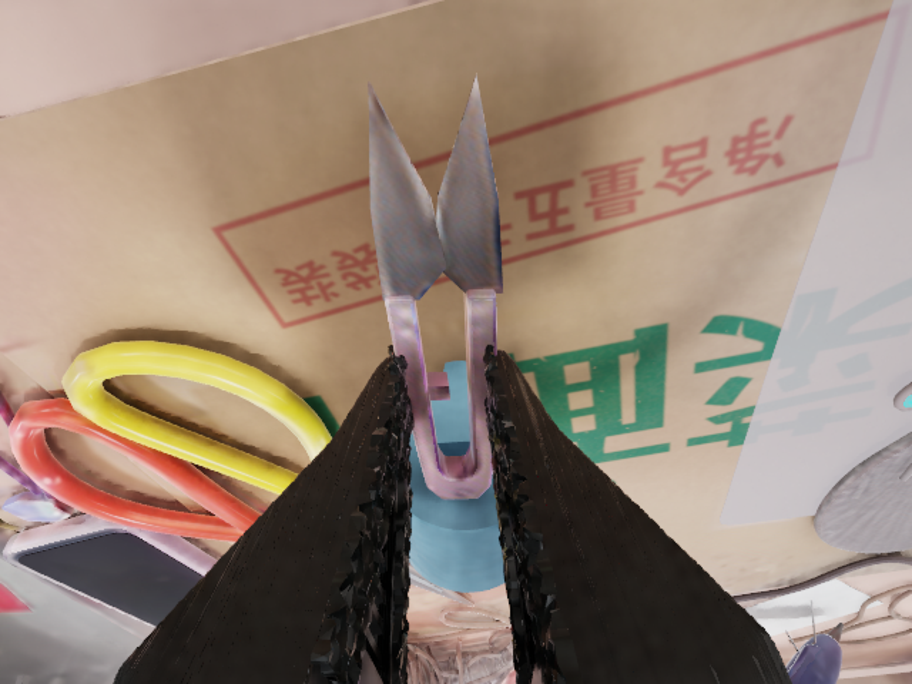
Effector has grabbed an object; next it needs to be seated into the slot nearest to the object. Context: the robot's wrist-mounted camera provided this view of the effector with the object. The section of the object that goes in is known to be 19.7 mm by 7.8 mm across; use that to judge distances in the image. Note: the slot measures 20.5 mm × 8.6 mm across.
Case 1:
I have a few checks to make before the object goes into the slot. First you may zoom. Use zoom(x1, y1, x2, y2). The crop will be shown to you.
zoom(310, 280, 690, 660)
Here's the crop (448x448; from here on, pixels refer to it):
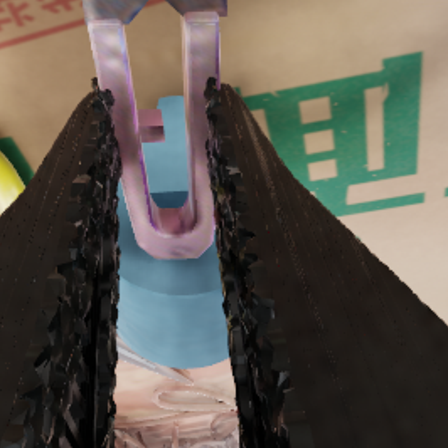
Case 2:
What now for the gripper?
Roll the object 2.4° counterclockwise, as seen from its back end. Move the object 2.4 mm right and 11.4 mm away from the camera. Then guide it straight in.
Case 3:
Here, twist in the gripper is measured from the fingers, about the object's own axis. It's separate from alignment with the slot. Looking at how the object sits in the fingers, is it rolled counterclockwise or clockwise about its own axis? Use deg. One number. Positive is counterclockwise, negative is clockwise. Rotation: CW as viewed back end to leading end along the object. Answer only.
-2.0
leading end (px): (175, 245)
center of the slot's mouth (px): (182, 205)
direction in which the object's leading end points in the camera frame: [0.06, 0.73, 0.68]
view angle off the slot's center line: 34.3°
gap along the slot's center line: 0.4 mm
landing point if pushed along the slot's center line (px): (175, 246)
